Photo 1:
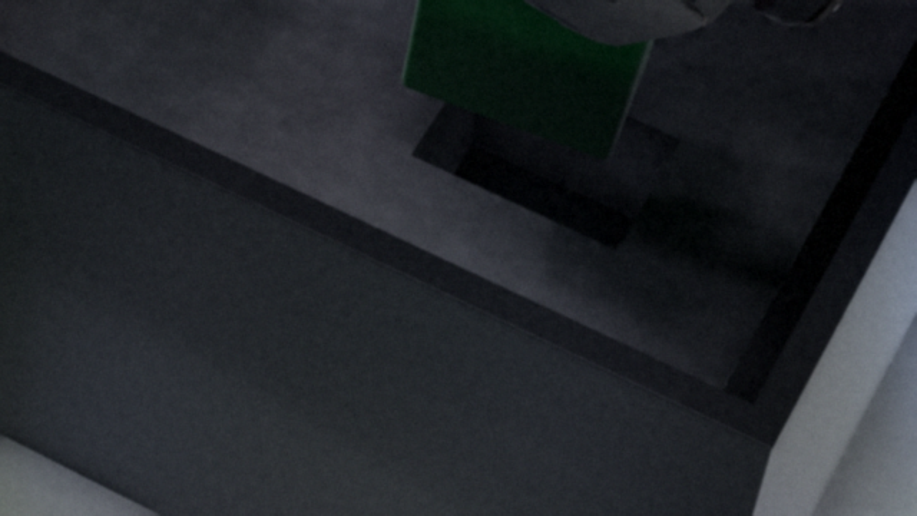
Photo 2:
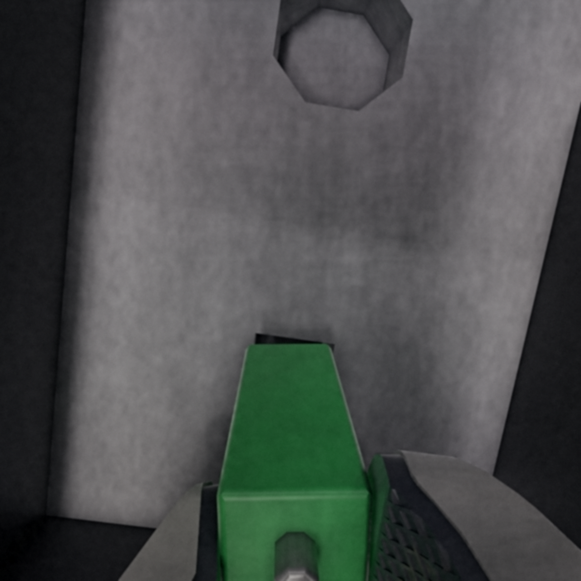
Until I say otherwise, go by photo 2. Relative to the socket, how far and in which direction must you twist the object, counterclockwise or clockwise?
Twist it 9° clockwise.
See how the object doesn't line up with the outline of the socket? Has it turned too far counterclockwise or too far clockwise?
counterclockwise
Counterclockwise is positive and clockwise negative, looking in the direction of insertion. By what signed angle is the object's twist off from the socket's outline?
+9°
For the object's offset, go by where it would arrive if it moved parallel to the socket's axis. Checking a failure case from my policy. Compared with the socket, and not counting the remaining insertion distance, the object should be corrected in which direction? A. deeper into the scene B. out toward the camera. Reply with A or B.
A
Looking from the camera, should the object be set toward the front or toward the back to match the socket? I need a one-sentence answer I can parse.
It should be set toward the back.
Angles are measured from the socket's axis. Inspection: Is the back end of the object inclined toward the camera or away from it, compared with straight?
The back end is inclined 5° away from the camera.
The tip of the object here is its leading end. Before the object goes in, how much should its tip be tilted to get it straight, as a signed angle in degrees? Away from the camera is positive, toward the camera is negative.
+5°
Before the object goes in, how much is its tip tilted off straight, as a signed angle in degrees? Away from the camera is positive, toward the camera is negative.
-5°
